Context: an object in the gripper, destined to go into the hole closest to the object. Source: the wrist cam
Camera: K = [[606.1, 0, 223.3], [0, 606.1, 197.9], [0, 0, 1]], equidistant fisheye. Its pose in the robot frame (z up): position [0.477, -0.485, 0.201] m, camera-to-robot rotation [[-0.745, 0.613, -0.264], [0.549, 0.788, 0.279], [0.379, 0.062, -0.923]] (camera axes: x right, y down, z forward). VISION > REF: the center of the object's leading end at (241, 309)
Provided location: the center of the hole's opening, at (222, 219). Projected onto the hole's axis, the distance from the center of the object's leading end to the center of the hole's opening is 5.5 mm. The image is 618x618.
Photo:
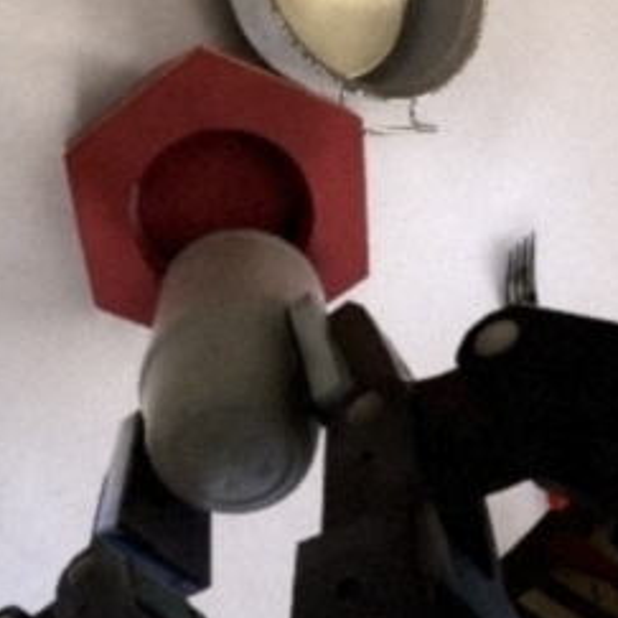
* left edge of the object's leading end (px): (158, 313)
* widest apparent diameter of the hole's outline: 184 px
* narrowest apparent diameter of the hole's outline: 172 px
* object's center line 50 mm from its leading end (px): (234, 396)
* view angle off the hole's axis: 21 deg
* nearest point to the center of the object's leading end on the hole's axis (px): (223, 227)
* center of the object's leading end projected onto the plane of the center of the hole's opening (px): (240, 299)
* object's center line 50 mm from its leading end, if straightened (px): (253, 429)

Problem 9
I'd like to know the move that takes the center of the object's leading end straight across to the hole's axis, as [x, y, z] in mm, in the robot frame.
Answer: [-8.2, -22.5, 3.9]

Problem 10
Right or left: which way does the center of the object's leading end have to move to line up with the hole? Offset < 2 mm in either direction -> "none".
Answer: left

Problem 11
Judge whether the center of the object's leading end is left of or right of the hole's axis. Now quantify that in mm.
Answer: right, 2.8 mm

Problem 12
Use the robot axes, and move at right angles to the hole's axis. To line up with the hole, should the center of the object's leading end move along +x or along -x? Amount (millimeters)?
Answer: -x, 8.2 mm

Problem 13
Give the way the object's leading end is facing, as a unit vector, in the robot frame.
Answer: [-0.40, 0.17, -0.90]

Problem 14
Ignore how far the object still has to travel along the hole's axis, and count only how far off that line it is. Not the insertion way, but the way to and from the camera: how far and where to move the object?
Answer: 24.1 mm closer to the camera

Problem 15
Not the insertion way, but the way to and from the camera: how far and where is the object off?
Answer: 24.1 mm too far from the camera

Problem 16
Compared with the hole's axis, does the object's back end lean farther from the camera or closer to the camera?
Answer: closer

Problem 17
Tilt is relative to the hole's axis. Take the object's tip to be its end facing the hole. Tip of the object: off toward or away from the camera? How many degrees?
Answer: Away, 9°

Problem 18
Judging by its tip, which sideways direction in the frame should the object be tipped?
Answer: Left

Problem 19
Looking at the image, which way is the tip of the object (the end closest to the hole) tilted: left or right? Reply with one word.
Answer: right

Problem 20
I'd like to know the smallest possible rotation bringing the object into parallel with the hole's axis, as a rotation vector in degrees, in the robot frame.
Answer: [-9, 1, 4]
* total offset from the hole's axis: 24.3 mm
